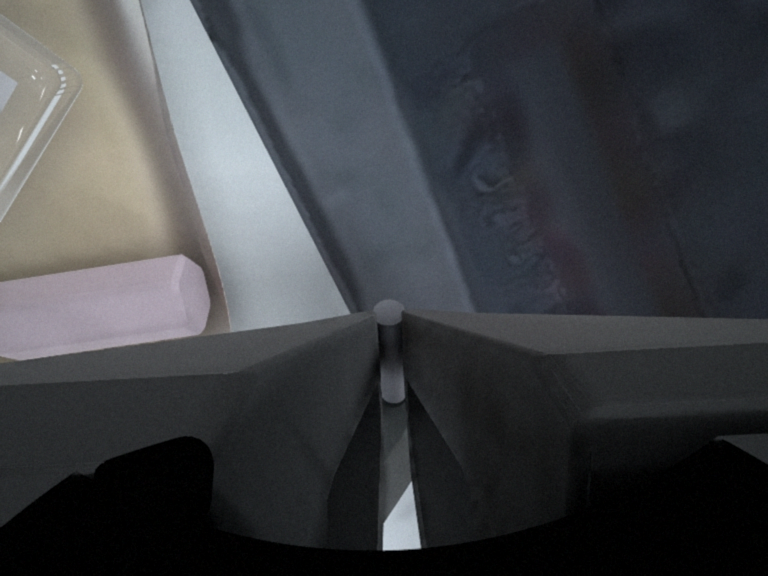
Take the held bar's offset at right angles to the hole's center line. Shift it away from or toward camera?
Away
